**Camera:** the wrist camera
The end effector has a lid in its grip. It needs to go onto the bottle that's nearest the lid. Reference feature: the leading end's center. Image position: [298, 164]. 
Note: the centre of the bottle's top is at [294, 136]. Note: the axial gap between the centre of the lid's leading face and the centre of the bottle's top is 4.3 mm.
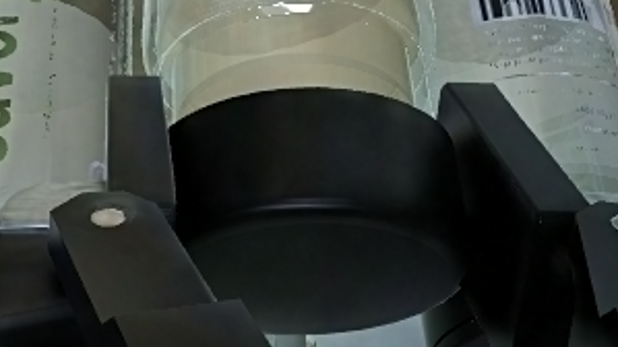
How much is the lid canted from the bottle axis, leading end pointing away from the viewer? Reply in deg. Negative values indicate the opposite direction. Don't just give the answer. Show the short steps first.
If it were straight, the lid would be seen about 58° from end-on
It's seen about 62° from end-on
Its rear end leans 62 - 58 = 4° away from the viewer, so its leading end points toward the viewer
Answer: -4

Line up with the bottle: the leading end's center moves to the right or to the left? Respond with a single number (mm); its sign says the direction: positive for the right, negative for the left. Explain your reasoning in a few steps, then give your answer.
Leading end at [298, 164], bottle at [294, 136]
Gap along the axis ≈ 4.3 mm
Pushed straight on, it lands at [296, 137]
Its miss has a component of 1.3 px to the right
Scale that way ≈ 7.41 px/mm
Offset = 1.3 / 7.41 = 0.2 mm
Answer: -0.2
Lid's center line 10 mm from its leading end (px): [303, 232]
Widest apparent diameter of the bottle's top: 277 px
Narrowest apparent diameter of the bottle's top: 152 px
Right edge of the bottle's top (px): [435, 127]
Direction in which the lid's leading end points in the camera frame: [0.03, -0.82, 0.57]
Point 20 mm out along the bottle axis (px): [305, 268]
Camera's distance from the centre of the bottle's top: 17.3 cm
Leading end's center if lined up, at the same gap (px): [296, 163]
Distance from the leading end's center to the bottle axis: 0.2 mm
